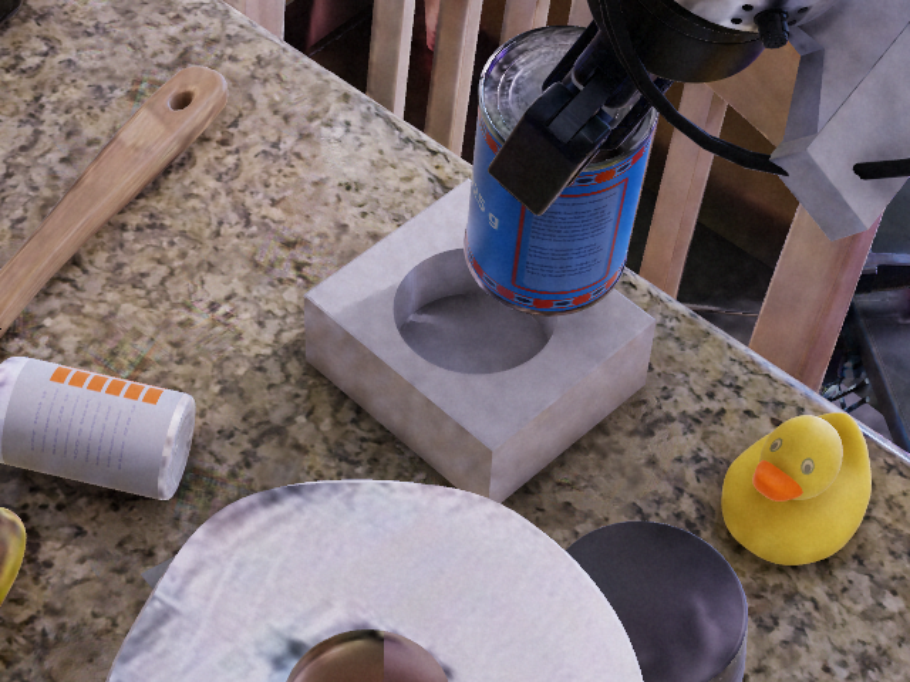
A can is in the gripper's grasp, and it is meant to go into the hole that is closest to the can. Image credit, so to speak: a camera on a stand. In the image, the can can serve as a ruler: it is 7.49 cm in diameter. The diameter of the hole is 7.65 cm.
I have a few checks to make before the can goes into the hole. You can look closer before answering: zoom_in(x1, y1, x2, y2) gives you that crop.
zoom_in(210, 0, 770, 560)
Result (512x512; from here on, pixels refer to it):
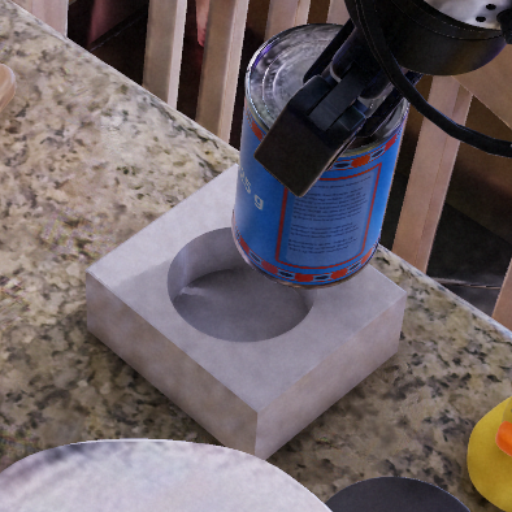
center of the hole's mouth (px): [242, 282]
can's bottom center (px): [306, 226]
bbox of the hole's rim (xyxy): [166, 226, 317, 342]
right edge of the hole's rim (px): [317, 289]
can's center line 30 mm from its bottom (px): [311, 191]
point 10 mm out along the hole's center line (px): [242, 270]
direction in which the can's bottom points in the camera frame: [-0.05, 0.52, 0.85]
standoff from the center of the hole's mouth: 30 mm
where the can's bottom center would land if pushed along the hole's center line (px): [302, 265]
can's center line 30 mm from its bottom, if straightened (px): [310, 186]
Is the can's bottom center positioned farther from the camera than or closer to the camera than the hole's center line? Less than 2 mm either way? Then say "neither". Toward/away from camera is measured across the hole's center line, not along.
farther
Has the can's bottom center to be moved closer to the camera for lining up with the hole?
yes
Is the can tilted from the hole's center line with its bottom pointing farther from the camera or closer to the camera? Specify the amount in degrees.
farther, 7°
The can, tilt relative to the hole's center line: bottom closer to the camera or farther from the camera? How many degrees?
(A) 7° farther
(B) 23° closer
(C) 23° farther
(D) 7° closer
A
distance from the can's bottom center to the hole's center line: 33 mm
